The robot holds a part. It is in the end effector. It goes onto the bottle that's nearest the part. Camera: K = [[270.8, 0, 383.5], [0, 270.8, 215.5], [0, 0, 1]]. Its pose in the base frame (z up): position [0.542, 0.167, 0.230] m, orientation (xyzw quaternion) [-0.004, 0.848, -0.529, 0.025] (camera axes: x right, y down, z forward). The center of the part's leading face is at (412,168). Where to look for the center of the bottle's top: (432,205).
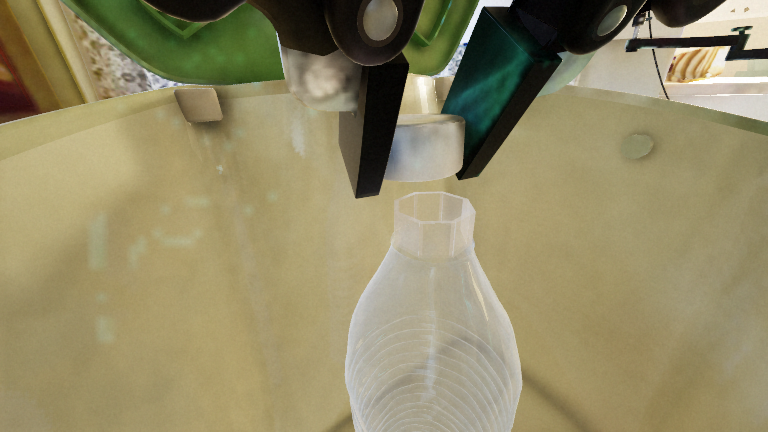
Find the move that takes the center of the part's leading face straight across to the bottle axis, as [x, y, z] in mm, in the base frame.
[-5.2, 8.7, 0.0]
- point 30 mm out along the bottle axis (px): (437,87)
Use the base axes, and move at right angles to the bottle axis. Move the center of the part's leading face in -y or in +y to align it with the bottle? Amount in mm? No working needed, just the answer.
+y, 8.7 mm
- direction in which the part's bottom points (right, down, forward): [0.05, 0.90, 0.43]
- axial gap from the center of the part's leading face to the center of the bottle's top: 8.4 mm
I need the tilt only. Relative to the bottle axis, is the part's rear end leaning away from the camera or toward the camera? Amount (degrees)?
0°
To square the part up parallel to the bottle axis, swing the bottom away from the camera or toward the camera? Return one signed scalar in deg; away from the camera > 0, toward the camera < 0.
0
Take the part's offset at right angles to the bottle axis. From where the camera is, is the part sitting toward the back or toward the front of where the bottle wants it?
back
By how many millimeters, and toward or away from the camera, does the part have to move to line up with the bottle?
8.1 mm toward the camera.
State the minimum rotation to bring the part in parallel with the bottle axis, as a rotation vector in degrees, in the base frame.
[0, -1, 0]
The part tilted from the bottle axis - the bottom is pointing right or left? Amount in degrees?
right, 1°
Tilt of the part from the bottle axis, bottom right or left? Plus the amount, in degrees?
right, 1°
